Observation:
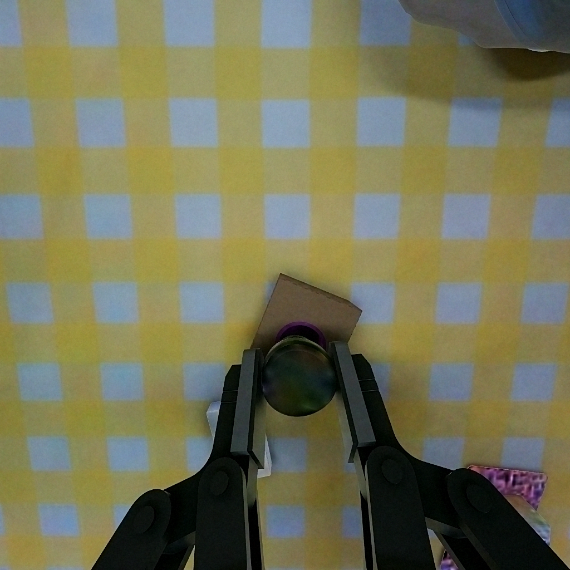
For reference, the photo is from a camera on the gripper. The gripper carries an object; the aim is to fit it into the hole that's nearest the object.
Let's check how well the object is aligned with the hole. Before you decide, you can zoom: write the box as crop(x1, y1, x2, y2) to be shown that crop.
crop(250, 310, 350, 410)
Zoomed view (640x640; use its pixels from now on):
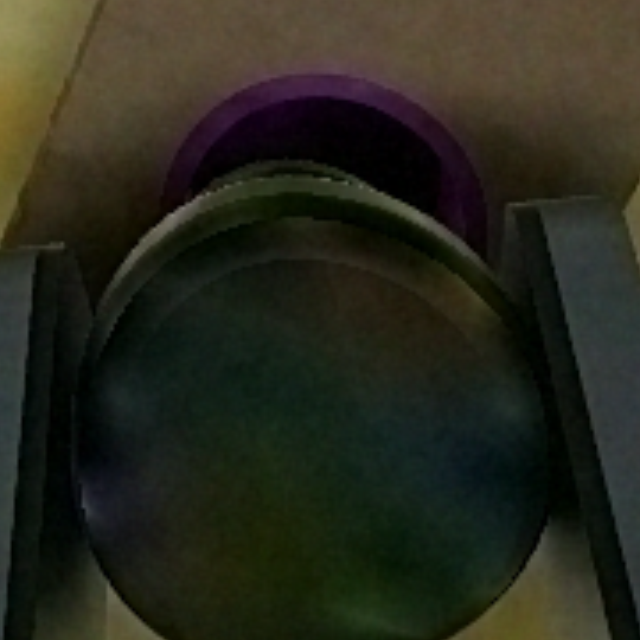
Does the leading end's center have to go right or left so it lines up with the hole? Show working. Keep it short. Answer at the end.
Leading end at [295, 285], hole at [323, 230]
Gap along the axis ≈ 7.7 mm
Pushed straight in, it lands at [291, 247]
Its miss has a component of 34.3 px left
Scale that way ≈ 12.05 px/mm
Offset = 34.3 / 12.05 = 2.8 mm
Answer: right
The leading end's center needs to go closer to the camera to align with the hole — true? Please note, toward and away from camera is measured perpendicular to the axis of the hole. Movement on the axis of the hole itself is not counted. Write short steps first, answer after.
Leading end at [295, 285], hole at [323, 230]
Gap along the axis ≈ 7.7 mm
Pushed straight in, it lands at [291, 247]
Its miss has a component of 12.7 px farther from the camera
Scale that way ≈ 11.56 px/mm
Offset = 12.7 / 11.56 = 1.1 mm
Answer: yes
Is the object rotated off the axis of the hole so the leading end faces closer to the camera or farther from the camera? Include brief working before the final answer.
Leading end at [295, 285]
20 mm back along its center line: [299, 393]
If it were straight, that would be at [308, 412]
The difference has a component of 20.4 px closer to the camera
At about 14.54 px/mm, that's 20.4 / 14.54 = 1.4 mm
Its rear end leans asin(1.4 / 20) = 4° that way, so its leading end points farther from the camera
Answer: farther
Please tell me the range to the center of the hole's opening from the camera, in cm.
13.1 cm
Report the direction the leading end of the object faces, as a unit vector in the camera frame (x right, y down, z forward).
[0.03, -0.06, 1.00]
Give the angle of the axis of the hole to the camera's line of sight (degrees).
22
